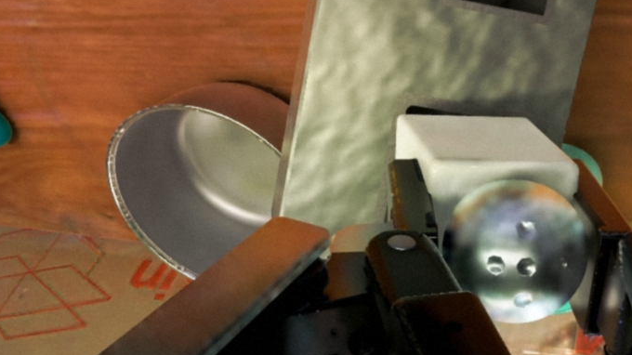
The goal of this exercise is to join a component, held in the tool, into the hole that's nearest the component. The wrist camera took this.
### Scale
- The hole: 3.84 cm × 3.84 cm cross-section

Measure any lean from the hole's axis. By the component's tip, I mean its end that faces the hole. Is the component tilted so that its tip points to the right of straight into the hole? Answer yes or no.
yes
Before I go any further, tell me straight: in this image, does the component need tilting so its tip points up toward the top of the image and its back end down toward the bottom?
Yes
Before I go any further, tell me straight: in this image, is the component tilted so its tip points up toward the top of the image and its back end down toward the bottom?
No
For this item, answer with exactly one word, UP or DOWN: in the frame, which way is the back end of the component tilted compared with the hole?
UP
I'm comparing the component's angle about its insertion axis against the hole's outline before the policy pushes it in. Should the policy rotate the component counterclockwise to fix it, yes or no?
No.
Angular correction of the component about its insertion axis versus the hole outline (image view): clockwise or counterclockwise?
clockwise
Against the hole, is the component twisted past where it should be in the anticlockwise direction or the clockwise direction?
anticlockwise
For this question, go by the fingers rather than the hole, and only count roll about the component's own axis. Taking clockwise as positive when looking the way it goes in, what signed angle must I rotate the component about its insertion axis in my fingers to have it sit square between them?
-2°
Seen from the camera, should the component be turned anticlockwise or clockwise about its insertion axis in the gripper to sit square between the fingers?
Anticlockwise
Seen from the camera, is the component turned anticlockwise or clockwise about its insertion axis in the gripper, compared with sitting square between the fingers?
Clockwise
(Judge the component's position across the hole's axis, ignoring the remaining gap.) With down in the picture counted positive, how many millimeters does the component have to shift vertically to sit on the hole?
3.9 mm
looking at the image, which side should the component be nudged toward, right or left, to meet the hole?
right
